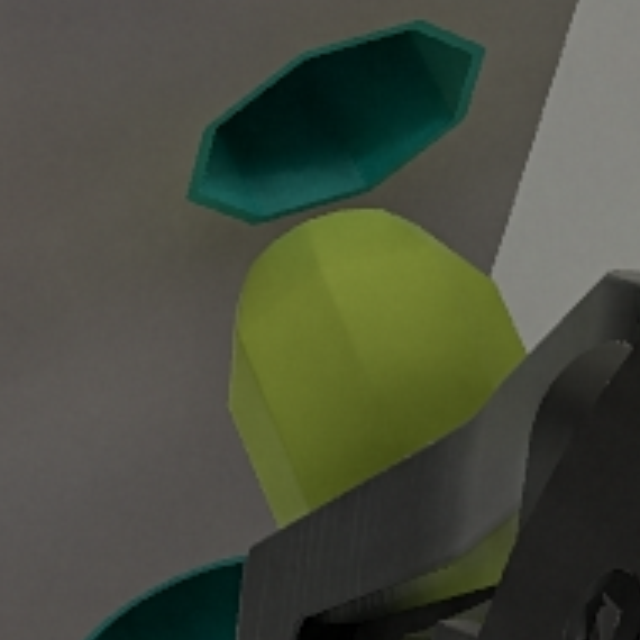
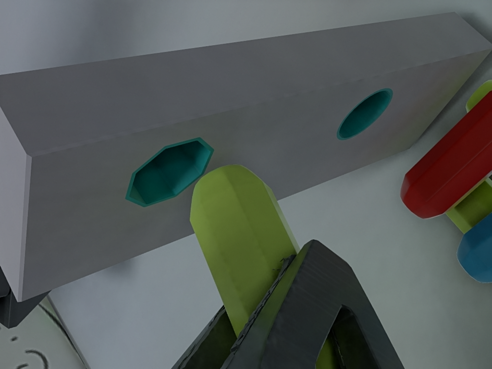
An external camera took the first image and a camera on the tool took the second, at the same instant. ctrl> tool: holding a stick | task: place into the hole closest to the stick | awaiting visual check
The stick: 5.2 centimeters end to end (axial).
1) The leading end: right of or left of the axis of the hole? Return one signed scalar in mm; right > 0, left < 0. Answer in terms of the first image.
-5

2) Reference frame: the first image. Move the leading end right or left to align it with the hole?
Right

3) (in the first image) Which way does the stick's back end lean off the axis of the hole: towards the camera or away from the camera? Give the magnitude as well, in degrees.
Towards, 11 deg

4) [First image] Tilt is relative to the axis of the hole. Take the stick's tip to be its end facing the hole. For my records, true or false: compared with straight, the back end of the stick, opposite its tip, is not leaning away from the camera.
True

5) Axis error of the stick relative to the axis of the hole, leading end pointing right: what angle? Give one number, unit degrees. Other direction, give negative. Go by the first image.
3

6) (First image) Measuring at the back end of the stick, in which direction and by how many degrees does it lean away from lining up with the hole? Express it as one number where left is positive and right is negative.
+3°

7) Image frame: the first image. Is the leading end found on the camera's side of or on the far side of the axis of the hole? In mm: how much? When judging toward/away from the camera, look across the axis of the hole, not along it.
Far side, 10 mm
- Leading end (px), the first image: (329, 270)
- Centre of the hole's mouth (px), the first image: (336, 123)
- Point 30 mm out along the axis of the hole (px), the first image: (520, 483)
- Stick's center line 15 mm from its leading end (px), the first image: (400, 433)
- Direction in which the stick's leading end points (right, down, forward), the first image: [-0.32, -0.70, 0.64]
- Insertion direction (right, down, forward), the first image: [-0.41, -0.78, 0.48]
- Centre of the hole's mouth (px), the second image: (170, 173)
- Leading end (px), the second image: (220, 179)
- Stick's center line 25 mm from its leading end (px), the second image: (263, 276)
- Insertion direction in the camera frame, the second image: [-0.56, -0.74, 0.38]
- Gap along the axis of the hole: 5 mm
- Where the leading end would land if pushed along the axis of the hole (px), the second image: (208, 164)
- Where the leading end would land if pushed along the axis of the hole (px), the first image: (301, 213)

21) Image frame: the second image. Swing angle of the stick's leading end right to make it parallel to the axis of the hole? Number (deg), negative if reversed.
-11
